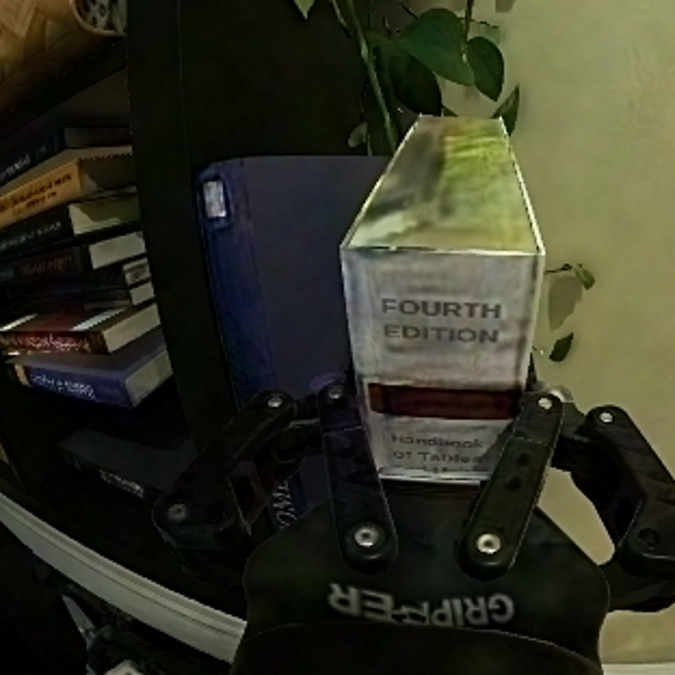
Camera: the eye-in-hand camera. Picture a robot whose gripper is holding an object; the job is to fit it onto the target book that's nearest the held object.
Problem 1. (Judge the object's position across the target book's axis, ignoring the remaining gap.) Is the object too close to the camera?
Yes.

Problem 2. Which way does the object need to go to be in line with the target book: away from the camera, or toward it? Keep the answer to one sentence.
It needs to go away from the camera.

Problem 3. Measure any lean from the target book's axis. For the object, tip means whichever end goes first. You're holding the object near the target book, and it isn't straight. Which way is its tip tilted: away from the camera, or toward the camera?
toward

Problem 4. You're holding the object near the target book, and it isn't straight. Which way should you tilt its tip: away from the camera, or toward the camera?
away
